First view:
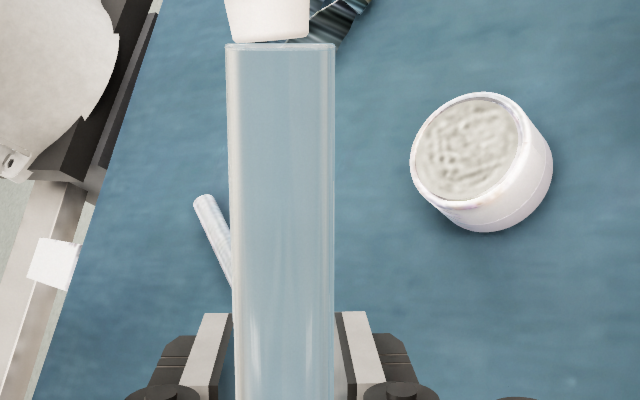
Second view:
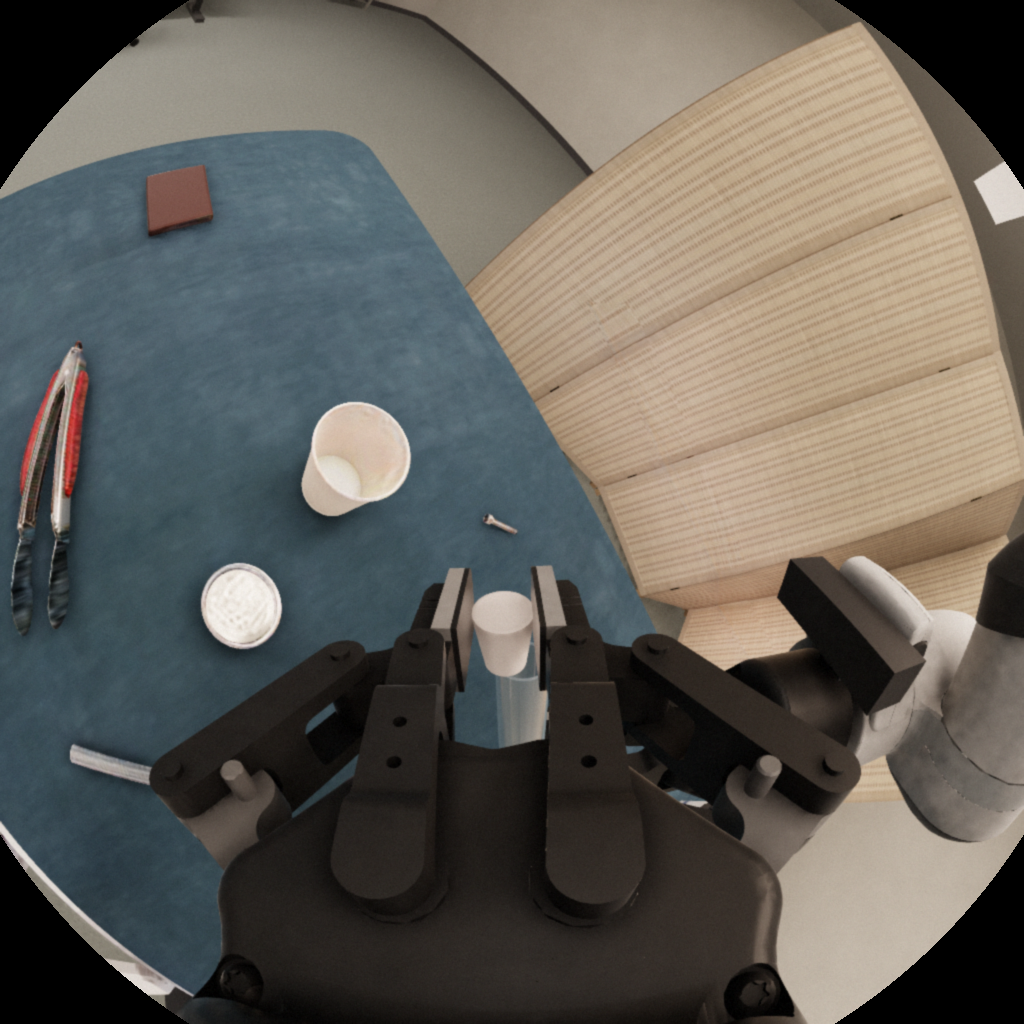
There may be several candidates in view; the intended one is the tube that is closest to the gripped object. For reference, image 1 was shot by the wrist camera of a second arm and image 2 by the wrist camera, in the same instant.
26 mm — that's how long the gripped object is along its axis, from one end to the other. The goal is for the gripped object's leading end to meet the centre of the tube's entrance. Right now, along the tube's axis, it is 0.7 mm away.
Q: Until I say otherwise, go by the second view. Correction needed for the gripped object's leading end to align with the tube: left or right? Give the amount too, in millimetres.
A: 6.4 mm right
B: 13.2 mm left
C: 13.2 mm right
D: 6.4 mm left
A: A

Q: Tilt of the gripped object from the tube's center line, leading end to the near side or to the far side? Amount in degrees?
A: 5 degrees to the far side

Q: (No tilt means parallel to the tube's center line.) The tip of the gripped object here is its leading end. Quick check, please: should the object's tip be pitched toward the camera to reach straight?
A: Yes

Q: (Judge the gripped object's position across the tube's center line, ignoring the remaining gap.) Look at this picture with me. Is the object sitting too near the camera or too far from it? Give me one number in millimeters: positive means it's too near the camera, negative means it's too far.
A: +2.0 mm

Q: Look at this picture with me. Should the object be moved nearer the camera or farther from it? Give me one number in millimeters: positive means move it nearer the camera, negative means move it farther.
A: -2.0 mm
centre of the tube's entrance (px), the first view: x=280, y=43
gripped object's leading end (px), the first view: x=271, y=39
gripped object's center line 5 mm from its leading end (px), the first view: x=268, y=14
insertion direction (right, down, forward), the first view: [0.00, 0.98, 0.21]
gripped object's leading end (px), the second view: x=505, y=661
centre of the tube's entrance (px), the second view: x=523, y=659
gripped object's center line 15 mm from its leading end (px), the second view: x=504, y=634
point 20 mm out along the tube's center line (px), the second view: x=523, y=618
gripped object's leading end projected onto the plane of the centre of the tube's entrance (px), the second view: x=505, y=663
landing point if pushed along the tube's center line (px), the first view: x=271, y=43
